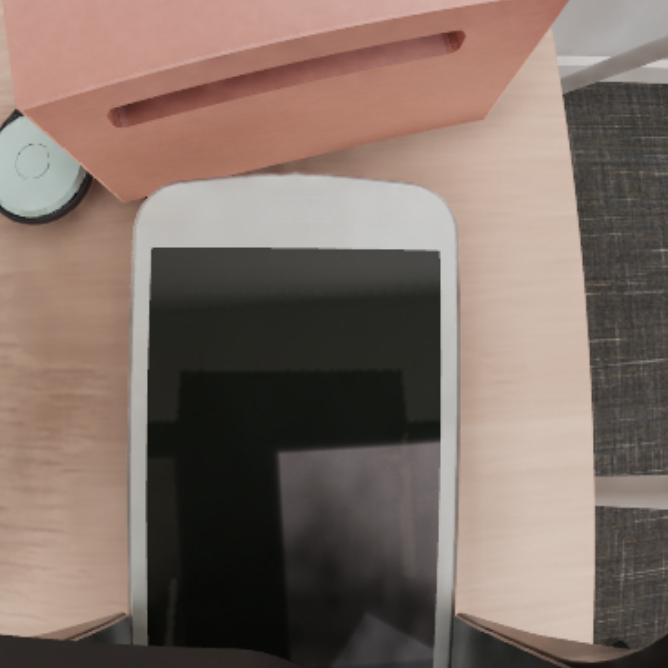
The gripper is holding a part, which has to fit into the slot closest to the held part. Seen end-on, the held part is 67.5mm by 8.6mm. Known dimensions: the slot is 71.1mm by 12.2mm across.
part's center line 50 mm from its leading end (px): (294, 415)
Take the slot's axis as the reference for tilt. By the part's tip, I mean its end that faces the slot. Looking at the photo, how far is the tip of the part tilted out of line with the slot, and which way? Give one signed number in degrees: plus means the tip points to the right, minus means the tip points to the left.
14°
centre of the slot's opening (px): (288, 75)
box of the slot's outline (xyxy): [108, 31, 465, 124]
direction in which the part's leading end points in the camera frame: [0.01, -1.00, 0.09]
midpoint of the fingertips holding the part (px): (285, 633)
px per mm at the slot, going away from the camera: 1.8
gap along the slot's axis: 15.3 mm
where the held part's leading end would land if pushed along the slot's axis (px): (280, 107)
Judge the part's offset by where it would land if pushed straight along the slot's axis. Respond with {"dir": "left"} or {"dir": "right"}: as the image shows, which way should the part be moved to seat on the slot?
{"dir": "right"}
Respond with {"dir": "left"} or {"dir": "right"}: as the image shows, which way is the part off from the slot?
{"dir": "left"}
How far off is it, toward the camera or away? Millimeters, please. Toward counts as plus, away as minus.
-17.0 mm
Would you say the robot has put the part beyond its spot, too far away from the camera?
Yes
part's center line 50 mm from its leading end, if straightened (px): (353, 408)
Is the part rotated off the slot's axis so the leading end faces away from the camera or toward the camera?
away
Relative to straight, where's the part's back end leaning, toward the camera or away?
It's leaning toward the camera.
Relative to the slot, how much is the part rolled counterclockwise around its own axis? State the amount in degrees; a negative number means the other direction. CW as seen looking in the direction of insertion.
-1
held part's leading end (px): (296, 174)
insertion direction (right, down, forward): [-0.23, -0.97, 0.05]
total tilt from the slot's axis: 14°
